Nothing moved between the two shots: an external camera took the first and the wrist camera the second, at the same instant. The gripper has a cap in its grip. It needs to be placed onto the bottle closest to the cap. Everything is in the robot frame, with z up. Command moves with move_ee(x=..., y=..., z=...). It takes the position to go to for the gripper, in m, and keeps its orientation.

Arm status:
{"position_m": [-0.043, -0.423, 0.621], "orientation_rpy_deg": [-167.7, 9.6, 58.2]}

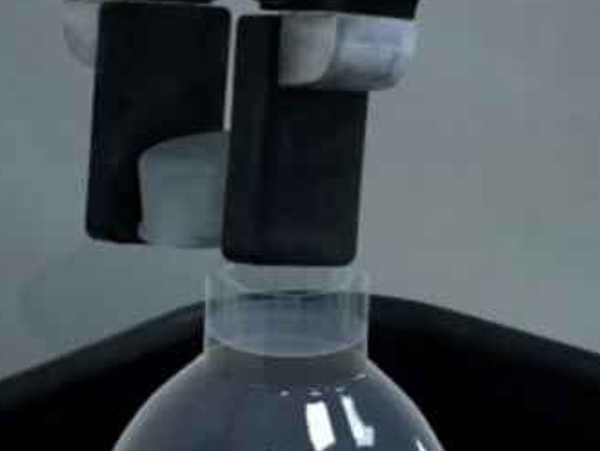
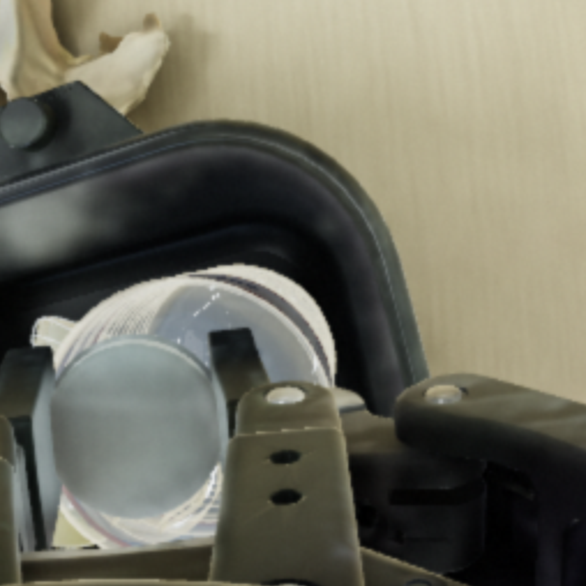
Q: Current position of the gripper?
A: [-0.043, -0.423, 0.621]
